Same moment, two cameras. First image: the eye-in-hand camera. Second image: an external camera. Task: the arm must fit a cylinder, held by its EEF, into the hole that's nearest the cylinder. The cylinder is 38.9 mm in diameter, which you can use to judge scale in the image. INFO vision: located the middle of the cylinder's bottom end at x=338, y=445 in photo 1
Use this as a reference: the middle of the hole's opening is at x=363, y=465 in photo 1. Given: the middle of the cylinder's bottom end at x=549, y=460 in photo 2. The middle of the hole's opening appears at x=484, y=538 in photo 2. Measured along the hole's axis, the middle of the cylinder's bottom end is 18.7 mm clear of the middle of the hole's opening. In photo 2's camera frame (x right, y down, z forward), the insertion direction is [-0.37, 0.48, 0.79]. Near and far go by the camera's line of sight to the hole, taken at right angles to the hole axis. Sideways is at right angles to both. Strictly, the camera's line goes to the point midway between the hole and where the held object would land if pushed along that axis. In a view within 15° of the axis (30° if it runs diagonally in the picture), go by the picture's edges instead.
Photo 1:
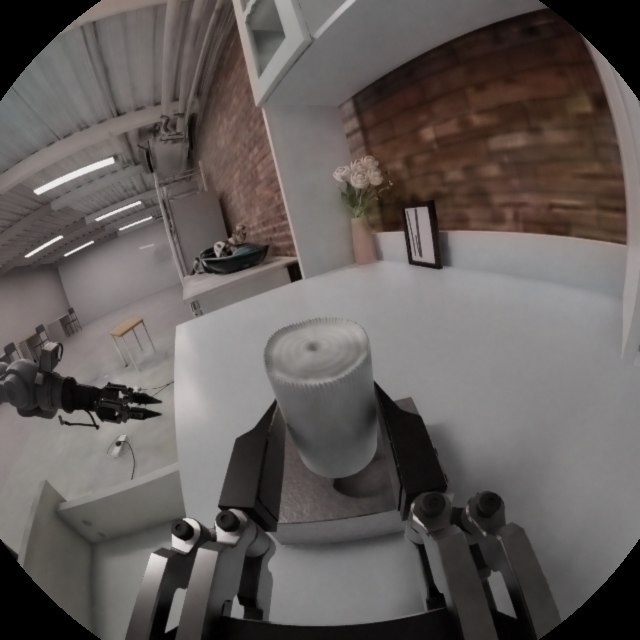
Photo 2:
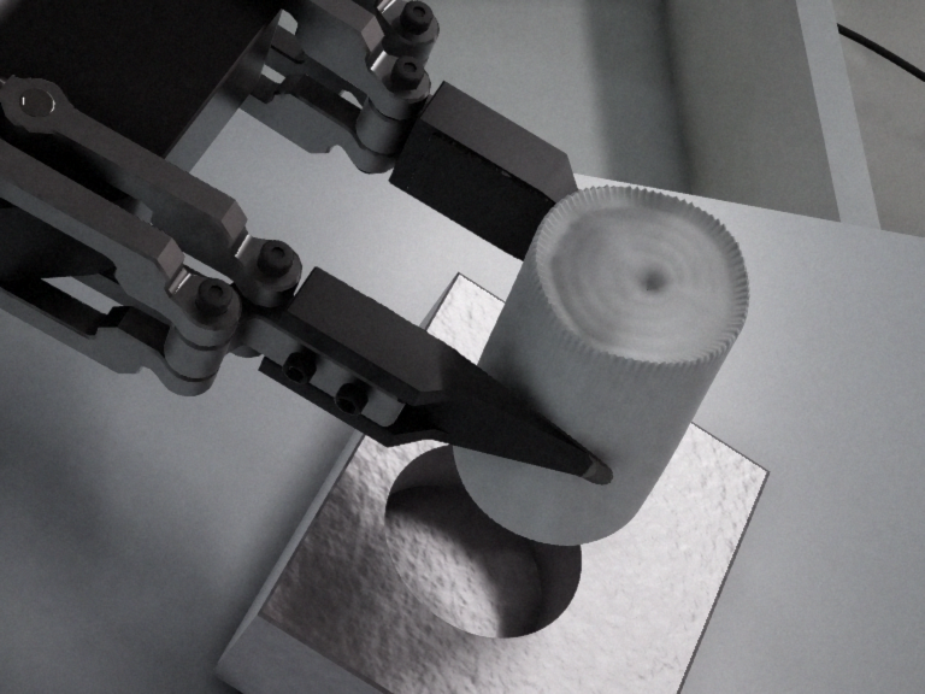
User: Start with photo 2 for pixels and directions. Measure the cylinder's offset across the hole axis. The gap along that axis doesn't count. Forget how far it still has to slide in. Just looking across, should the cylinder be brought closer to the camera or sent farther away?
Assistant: closer
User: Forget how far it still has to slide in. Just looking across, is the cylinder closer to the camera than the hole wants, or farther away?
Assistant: farther away
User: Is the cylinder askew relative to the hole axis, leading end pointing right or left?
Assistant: Right
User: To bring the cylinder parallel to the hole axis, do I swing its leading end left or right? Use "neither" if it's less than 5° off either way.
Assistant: Left
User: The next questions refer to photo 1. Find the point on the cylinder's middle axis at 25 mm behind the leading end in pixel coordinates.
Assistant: x=330, y=415
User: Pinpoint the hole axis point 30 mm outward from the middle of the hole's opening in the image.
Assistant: x=356, y=427
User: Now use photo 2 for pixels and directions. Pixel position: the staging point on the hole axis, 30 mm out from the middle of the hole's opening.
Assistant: x=548, y=471
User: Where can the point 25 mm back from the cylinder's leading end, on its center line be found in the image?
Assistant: x=583, y=391
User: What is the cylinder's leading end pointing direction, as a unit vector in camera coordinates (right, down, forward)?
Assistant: [-0.21, 0.54, 0.82]
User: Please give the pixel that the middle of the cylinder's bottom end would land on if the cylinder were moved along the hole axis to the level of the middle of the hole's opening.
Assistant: x=510, y=501
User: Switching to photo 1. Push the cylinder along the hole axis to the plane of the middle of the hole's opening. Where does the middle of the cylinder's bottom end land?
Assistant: x=344, y=466
